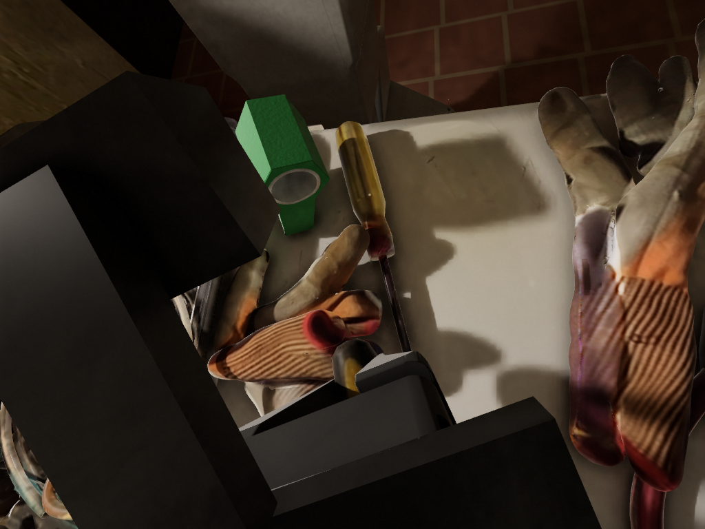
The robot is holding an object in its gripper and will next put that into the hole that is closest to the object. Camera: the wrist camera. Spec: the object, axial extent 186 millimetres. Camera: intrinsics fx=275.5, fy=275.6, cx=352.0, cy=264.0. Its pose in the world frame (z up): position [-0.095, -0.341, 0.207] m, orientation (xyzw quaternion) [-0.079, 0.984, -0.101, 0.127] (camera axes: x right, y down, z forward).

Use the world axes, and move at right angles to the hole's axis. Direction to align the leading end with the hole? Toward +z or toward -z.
+z
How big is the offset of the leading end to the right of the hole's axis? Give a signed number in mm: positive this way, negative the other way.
-4
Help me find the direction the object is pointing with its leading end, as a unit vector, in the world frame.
[0.56, -0.83, 0.00]
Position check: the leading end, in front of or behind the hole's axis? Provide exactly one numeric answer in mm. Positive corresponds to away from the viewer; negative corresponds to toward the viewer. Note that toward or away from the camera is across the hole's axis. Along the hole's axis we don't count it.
6
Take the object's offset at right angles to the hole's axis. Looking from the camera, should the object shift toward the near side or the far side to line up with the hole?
Near side
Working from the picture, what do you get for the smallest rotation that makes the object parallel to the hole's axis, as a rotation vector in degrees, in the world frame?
[0, 0, -1]
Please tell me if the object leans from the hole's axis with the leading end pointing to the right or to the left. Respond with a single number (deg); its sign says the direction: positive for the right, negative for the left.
-1
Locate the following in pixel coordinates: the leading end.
[346, 340]
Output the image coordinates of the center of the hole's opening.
[294, 187]
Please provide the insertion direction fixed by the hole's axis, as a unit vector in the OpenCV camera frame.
[-0.37, -0.88, 0.29]
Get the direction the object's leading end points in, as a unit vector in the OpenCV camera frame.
[-0.38, -0.87, 0.30]
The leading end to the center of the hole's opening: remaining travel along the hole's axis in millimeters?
99 mm
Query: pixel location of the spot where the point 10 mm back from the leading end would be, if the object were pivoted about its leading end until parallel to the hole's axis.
[353, 358]
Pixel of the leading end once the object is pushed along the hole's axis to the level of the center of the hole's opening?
[291, 194]
